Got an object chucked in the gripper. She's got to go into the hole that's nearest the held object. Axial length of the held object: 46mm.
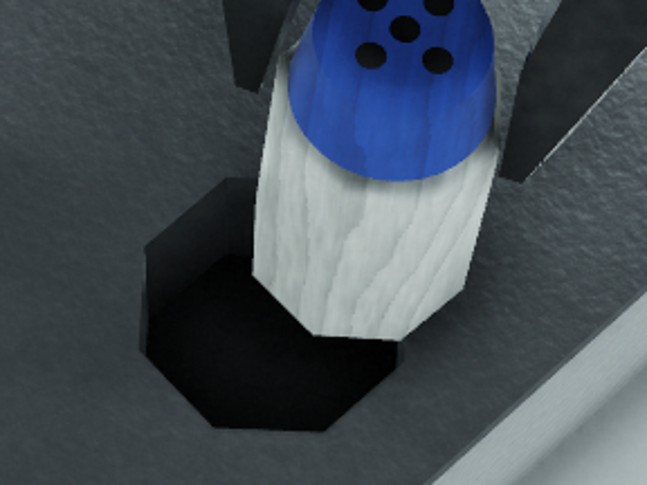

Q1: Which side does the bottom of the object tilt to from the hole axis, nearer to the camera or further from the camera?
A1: nearer
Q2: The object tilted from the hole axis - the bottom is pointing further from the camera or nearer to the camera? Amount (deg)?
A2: nearer, 8°
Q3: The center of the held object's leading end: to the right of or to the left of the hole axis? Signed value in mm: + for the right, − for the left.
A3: 8.3
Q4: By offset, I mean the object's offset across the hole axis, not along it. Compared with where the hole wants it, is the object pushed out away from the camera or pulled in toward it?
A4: Pushed out
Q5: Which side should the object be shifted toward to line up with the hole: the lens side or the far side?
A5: the lens side
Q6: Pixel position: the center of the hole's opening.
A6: (274,303)
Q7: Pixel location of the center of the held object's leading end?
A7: (357,250)
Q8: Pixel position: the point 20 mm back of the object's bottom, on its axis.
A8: (377,159)
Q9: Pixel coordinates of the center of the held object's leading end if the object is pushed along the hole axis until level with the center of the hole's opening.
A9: (357,255)
